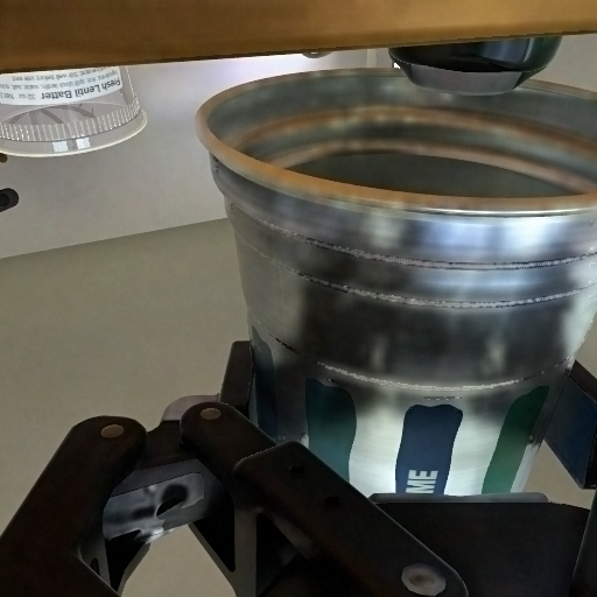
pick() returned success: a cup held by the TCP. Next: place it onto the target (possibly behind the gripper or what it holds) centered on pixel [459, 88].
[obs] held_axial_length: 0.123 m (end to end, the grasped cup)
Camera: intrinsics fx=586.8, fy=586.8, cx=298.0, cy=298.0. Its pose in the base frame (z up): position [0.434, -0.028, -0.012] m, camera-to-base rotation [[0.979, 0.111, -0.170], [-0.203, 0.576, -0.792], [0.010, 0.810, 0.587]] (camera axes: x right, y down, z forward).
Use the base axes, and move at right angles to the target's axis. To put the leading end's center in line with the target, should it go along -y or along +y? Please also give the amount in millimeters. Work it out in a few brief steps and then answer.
Move right ≈ 4.6 mm, along [1.00, 0.04, 0.00]
Move farther from the camera ≈ -3.0 mm, along [0.04, -1.00, 0.00]
y: 4.6 × 0.04 + -3.0 × -1.0 = 3.2 mm
Final answer: +y, 3.2 mm
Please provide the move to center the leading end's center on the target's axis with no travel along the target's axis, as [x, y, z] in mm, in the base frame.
[4.5, 3.1, 0.0]
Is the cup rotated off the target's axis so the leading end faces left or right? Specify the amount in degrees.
right, 1 deg
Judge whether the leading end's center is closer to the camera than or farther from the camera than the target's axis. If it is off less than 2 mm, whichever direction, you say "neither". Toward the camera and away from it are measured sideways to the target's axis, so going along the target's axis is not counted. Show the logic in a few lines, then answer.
Leading end at (432, 110), target at (459, 88)
Gap along the axis ≈ 5.5 mm
Pushed straight on, it lands at (435, 82)
Its miss has a component of 4.4 px farther from the camera
Scale that way ≈ 1.48 px/mm
Offset = 4.4 / 1.48 = 3.0 mm
Final answer: farther
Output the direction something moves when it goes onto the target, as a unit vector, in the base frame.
[0.00, 0.00, -1.00]
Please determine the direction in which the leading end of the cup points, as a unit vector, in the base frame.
[0.01, -0.08, -1.00]
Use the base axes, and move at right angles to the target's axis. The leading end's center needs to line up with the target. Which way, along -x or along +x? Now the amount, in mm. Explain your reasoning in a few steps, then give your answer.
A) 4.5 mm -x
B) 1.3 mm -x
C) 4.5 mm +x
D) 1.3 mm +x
Move right ≈ 4.6 mm, along [1.00, 0.04, 0.00]
Move farther from the camera ≈ -3.0 mm, along [0.04, -1.00, 0.00]
x: 4.6 × 1.0 + -3.0 × 0.04 = 4.5 mm
Final answer: C
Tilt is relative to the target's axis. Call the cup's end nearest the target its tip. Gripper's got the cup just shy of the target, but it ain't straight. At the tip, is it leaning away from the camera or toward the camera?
Away
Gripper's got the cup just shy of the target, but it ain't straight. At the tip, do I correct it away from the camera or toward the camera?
Toward
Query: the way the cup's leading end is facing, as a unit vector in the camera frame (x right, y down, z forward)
[0.02, -0.85, -0.53]
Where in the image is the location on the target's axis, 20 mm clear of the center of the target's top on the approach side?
(445, 184)
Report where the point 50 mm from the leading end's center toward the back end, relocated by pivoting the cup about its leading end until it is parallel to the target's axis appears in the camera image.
(408, 307)
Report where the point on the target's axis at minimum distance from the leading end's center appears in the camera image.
(454, 117)
